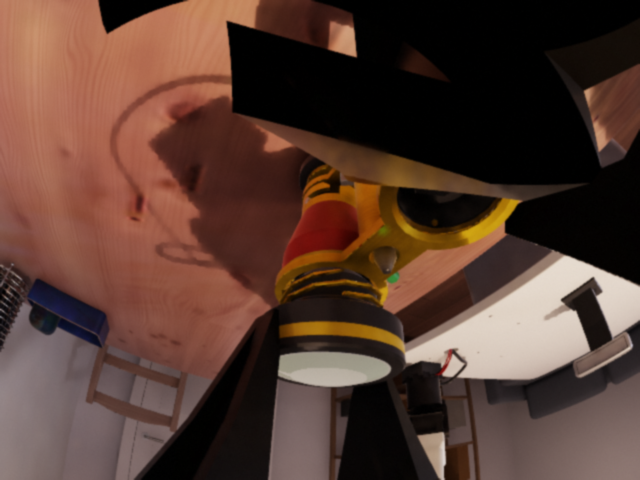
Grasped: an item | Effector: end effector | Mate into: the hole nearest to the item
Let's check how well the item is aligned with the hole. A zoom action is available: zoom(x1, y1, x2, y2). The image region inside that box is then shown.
zoom(230, 150, 520, 440)
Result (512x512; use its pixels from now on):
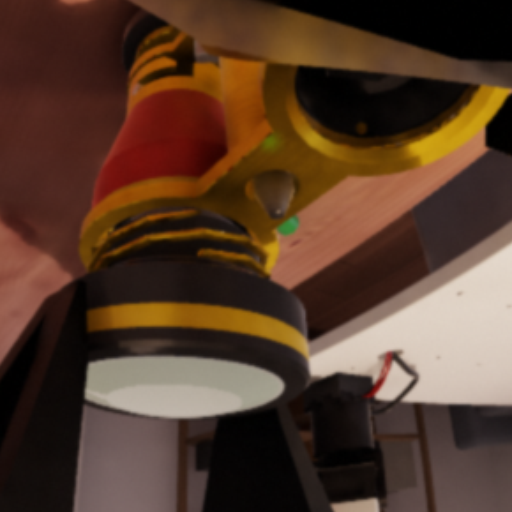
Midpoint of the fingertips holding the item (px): (165, 336)
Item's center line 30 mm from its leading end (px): (175, 367)
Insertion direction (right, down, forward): [0.03, -0.74, 0.67]
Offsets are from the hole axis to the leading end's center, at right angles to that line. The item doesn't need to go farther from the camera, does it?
Yes, it does.
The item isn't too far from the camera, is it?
No, it isn't.
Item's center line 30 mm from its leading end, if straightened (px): (178, 367)
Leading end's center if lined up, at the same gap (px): (178, 285)
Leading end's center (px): (179, 241)
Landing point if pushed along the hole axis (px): (180, 212)
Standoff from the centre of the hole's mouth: 0.8 cm
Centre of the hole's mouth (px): (178, 258)
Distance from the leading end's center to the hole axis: 2.1 cm
